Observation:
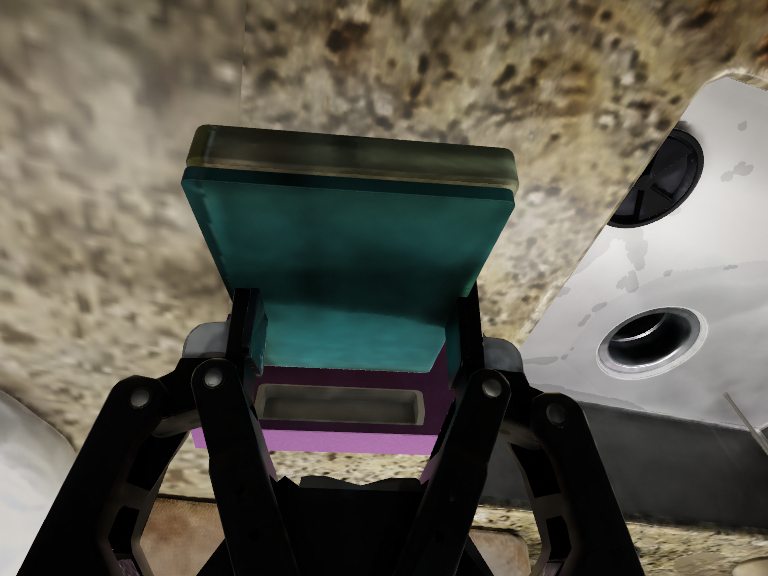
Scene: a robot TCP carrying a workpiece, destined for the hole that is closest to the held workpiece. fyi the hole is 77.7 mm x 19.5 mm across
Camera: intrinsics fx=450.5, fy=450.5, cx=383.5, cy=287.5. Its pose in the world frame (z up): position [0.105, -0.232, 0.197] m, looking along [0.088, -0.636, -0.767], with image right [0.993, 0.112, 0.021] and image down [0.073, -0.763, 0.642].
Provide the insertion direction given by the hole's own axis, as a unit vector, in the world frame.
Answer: [0.00, -1.00, 0.00]

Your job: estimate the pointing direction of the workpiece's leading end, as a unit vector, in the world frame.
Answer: [0.02, -0.94, -0.35]

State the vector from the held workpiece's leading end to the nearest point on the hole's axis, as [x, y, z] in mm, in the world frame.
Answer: [-0.8, 0.0, 0.3]

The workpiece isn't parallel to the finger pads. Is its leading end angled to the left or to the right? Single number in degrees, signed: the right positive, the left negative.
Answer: 0

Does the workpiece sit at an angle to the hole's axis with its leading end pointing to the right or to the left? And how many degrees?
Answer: Right, 1 degree

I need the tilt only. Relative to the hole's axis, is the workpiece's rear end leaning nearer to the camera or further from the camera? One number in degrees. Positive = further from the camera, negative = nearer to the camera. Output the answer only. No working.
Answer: -20

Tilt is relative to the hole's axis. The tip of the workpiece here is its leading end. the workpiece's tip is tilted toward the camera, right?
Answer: no

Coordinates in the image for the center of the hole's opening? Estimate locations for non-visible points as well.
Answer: x=341, y=404

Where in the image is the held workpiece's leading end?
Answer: x=347, y=352

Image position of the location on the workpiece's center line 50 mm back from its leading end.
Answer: x=350, y=299

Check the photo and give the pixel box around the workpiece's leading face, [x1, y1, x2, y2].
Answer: [260, 331, 430, 373]

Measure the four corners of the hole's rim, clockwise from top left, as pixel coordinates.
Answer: x=265, y=384, x=416, y=391, x=419, y=423, x=258, y=418

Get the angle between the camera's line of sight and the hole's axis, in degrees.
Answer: 36 degrees

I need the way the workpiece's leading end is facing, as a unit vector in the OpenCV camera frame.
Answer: [-0.09, 0.49, 0.87]

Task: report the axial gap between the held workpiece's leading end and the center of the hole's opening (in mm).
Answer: 38.2 mm

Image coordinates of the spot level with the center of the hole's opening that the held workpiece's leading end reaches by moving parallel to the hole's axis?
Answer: x=343, y=403

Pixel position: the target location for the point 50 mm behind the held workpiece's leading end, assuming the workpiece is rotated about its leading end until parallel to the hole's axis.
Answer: x=355, y=262

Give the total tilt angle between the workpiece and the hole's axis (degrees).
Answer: 20 degrees
